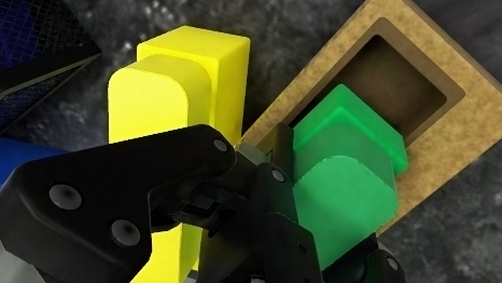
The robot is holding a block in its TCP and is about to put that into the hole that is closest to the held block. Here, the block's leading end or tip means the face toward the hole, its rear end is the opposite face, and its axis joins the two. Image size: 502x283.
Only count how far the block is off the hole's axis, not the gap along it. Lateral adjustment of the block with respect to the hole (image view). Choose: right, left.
Right
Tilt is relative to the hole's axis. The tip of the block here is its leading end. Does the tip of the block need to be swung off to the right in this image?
Yes.
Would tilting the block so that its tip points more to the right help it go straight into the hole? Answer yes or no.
yes
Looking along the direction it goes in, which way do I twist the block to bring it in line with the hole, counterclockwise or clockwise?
Twist it 2° counterclockwise.
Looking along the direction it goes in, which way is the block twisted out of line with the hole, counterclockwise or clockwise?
It's twisted 2° clockwise out of line.
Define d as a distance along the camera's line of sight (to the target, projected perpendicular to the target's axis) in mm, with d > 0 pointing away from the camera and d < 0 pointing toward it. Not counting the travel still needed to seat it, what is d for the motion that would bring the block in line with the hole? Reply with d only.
-17
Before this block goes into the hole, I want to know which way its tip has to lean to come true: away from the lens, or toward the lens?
Away from the lens
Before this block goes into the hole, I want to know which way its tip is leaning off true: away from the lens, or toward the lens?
Toward the lens
